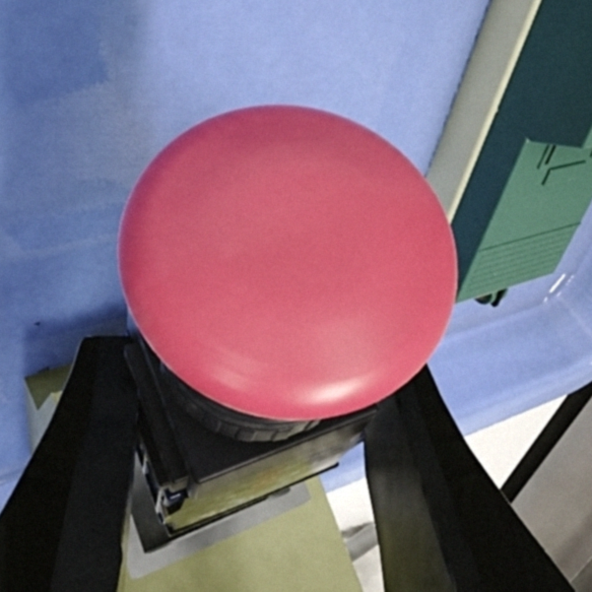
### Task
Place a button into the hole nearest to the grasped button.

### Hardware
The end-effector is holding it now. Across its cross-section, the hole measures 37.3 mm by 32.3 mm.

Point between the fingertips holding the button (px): (243, 372)
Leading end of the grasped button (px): (226, 425)

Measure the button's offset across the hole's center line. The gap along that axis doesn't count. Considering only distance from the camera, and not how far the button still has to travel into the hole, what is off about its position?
It is too close to the camera

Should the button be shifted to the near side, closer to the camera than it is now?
No

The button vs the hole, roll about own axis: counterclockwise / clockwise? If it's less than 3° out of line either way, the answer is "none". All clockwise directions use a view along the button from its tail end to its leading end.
none

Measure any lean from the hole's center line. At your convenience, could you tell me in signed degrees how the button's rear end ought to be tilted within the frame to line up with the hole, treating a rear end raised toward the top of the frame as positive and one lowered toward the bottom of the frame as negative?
-11°
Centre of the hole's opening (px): (197, 453)

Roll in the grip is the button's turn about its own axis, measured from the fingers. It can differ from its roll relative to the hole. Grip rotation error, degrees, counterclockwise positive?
+21°

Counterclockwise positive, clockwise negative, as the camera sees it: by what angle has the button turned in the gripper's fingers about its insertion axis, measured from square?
21°

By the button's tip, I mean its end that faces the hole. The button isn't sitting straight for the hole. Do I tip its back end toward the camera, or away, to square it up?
Away

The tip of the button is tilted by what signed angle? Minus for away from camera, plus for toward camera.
-9°
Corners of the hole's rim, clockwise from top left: (98, 413), (243, 363), (291, 491), (144, 555)
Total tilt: 14°
